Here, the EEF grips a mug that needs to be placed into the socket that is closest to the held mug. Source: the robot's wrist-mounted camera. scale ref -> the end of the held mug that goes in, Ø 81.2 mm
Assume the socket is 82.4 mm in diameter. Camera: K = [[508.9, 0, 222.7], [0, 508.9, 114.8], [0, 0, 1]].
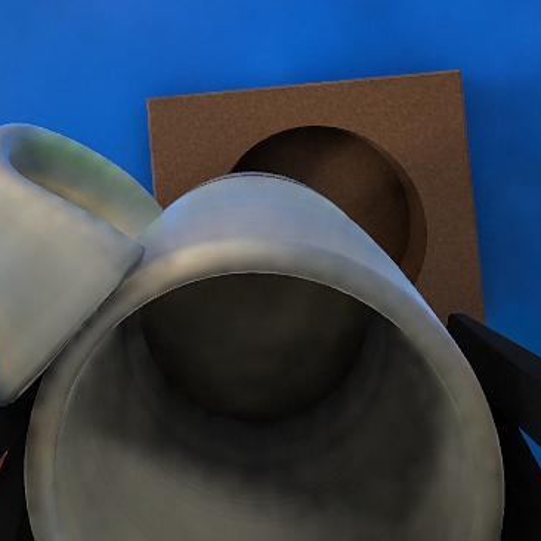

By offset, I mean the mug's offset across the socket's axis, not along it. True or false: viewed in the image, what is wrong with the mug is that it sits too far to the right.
False
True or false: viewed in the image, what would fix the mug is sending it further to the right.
True
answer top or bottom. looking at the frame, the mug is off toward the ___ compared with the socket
bottom
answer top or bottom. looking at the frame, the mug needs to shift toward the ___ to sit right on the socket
top
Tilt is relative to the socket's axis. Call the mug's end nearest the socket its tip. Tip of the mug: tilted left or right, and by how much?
Left by 5°
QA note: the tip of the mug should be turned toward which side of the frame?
Right
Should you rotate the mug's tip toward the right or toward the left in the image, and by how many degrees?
Toward the right, 5°
